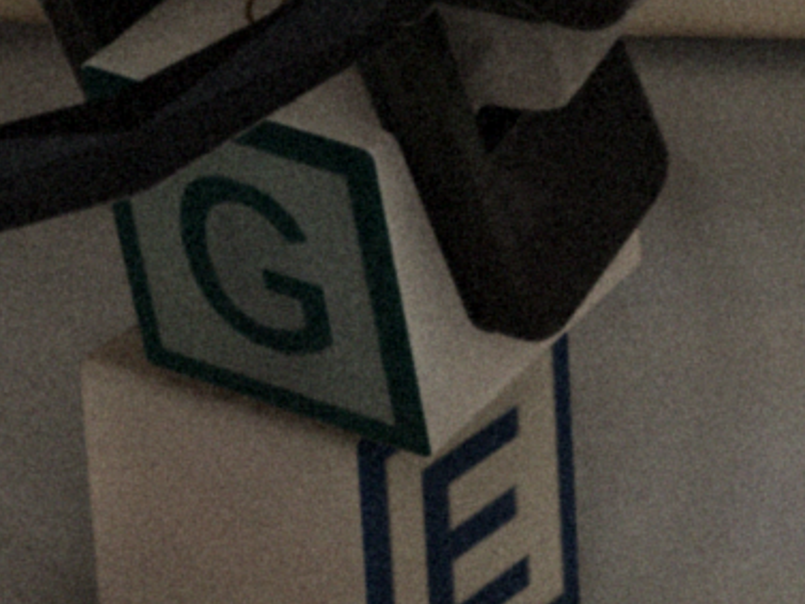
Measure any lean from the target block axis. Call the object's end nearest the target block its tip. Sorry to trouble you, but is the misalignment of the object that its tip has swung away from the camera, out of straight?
Yes

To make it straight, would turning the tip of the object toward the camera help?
Yes

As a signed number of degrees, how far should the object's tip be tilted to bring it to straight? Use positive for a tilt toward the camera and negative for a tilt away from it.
+9°

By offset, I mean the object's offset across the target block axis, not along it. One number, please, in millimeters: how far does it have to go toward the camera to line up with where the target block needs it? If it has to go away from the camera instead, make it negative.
-10.4 mm

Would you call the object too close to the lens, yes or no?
Yes

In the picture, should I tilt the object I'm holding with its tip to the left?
Yes

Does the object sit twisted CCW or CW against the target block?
It sits twisted 3° CW.

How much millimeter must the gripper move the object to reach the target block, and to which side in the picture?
6.1 mm to the left

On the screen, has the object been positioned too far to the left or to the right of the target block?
It has been positioned too far to the right.

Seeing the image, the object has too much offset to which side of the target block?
The right
